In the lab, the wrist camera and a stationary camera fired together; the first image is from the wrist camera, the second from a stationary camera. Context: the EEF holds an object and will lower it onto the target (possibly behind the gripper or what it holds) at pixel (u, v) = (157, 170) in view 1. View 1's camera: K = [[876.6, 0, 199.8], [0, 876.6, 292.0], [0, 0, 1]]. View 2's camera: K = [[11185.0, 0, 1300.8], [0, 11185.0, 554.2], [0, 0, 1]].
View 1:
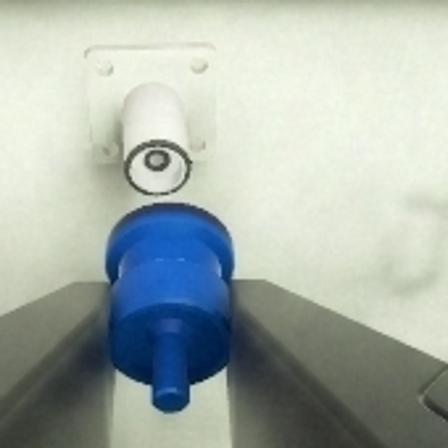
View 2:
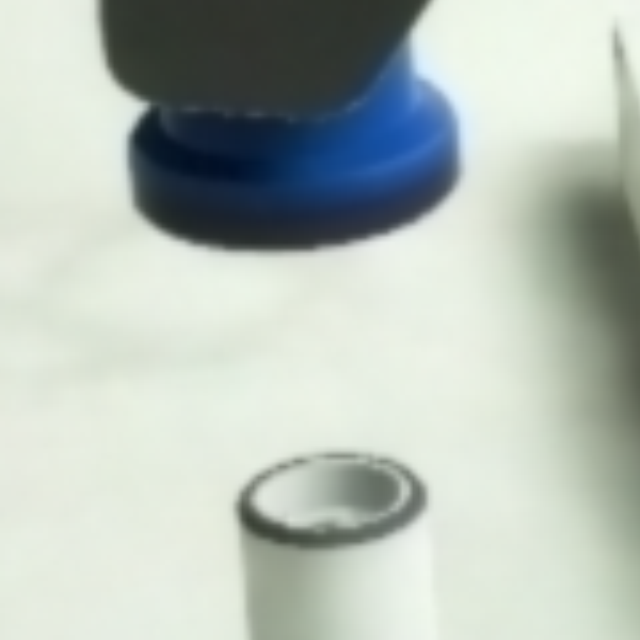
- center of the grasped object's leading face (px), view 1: (169, 250)
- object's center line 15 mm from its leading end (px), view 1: (170, 347)
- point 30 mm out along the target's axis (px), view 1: (172, 343)
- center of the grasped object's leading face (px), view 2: (298, 192)
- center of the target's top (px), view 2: (330, 492)
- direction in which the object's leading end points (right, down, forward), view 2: [0.05, 0.91, 0.41]
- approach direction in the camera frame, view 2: [0.03, 0.89, 0.46]
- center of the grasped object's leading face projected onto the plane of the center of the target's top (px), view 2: (321, 500)
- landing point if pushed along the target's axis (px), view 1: (162, 173)
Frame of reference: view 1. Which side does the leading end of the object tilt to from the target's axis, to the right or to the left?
right
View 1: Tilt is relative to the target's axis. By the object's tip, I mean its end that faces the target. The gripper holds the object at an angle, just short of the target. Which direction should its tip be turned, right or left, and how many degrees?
Left, 3 degrees
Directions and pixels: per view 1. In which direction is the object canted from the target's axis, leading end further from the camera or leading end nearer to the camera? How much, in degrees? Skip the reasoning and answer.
1° nearer
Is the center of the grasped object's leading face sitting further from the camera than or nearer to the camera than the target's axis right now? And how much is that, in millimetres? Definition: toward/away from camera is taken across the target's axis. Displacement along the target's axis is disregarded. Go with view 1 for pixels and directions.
1 mm further
